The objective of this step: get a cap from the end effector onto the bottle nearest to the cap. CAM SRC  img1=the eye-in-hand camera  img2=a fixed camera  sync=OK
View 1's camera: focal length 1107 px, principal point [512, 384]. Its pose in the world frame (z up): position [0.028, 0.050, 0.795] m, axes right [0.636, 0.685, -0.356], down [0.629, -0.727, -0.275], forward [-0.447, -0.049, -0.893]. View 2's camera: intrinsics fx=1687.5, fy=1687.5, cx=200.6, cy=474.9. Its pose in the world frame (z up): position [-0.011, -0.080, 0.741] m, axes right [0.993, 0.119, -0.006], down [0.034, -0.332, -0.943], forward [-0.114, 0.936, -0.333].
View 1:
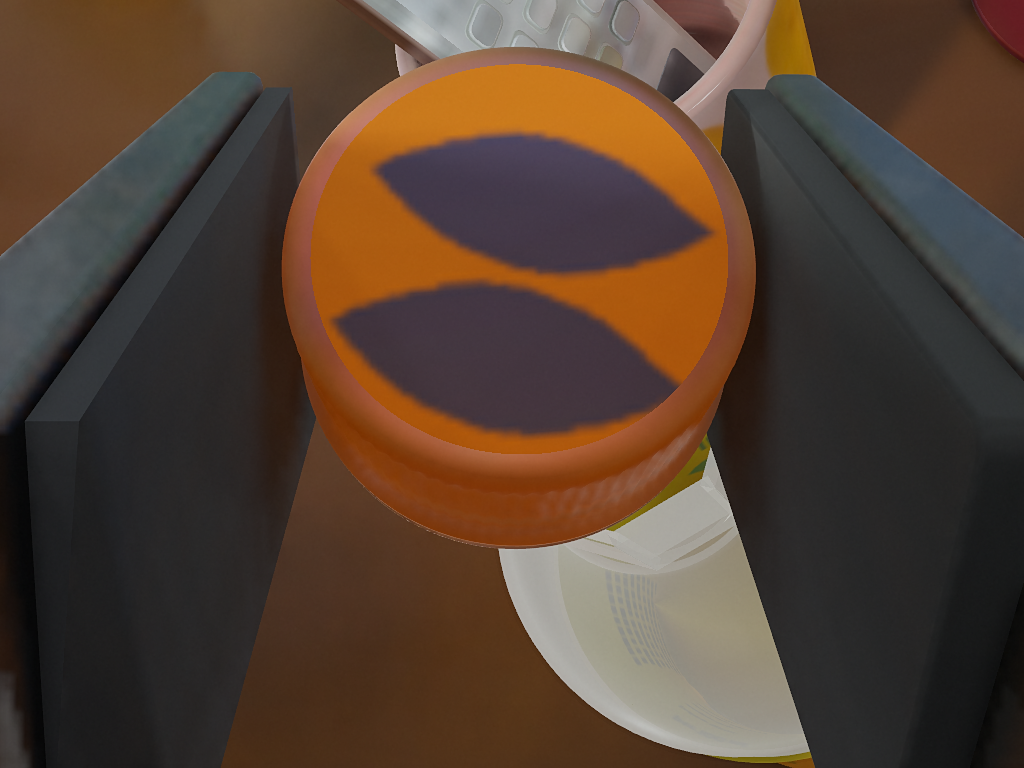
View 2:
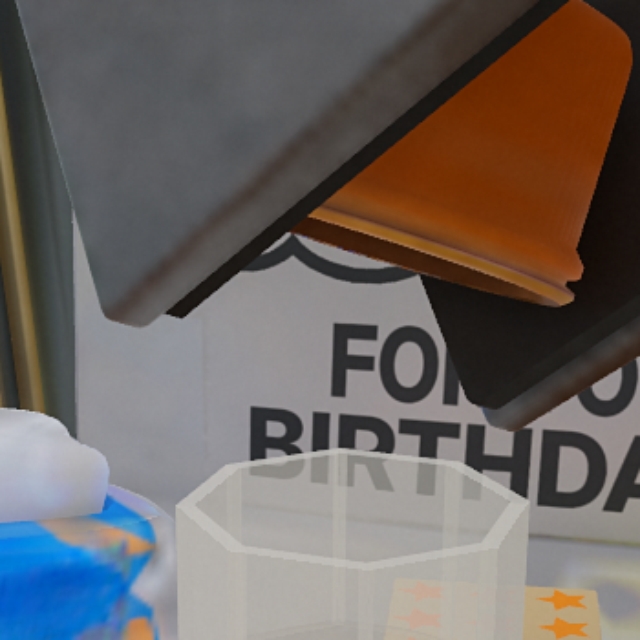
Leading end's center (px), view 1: [514, 342]
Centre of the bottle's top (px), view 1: [600, 404]
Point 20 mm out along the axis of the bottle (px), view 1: [531, 341]
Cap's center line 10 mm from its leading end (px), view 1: [516, 301]
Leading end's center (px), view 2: [354, 243]
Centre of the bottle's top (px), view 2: [353, 501]
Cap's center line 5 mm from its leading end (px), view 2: [374, 179]
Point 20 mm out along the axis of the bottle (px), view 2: [359, 258]
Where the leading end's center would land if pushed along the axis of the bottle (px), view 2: [347, 505]
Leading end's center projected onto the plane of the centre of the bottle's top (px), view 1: [590, 408]
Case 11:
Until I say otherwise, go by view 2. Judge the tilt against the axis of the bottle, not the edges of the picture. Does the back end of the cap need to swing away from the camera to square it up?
No
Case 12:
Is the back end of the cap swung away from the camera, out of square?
Yes
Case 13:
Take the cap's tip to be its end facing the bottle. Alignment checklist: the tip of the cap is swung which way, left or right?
left
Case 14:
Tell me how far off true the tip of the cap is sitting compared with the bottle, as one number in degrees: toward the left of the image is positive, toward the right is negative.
16°
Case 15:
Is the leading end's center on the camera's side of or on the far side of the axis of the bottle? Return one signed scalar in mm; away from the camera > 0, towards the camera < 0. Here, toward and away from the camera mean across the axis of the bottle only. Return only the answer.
-1.0
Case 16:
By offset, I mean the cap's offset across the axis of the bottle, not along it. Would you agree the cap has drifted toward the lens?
Yes
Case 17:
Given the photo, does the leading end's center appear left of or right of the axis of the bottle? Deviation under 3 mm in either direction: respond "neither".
neither
